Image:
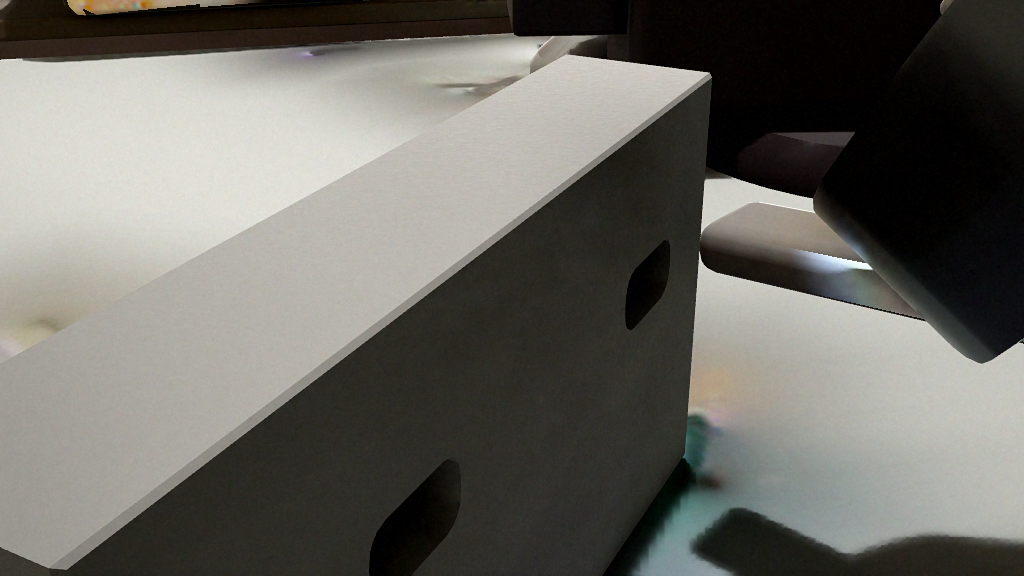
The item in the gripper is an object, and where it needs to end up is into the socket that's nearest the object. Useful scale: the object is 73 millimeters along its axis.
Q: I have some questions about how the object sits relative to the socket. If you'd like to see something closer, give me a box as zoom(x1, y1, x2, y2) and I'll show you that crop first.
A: zoom(550, 60, 950, 460)
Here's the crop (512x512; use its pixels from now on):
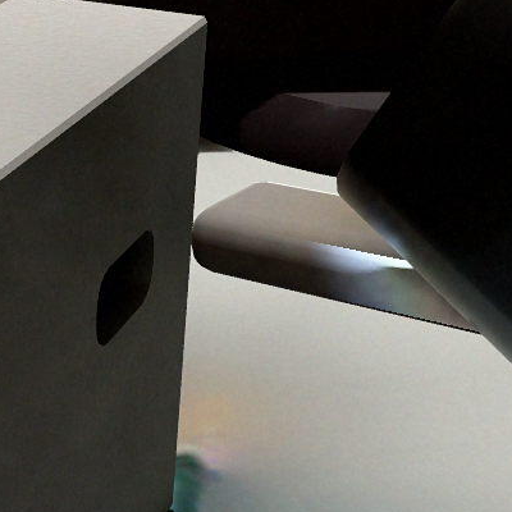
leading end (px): (217, 221)
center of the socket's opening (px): (126, 286)
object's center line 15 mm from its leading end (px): (336, 245)
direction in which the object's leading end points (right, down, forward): [-0.75, -0.21, 0.63]
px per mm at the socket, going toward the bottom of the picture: 8.7
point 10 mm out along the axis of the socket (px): (209, 304)
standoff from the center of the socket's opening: 7 mm
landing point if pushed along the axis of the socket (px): (160, 210)
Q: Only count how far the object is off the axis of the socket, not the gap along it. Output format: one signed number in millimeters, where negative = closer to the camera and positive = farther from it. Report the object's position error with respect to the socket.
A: 7
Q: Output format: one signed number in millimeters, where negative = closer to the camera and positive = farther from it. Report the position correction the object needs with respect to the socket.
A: -7
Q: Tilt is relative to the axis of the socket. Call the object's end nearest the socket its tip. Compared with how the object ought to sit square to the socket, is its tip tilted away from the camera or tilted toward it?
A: Away from the camera
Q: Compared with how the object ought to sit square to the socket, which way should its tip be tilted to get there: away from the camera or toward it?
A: Toward it
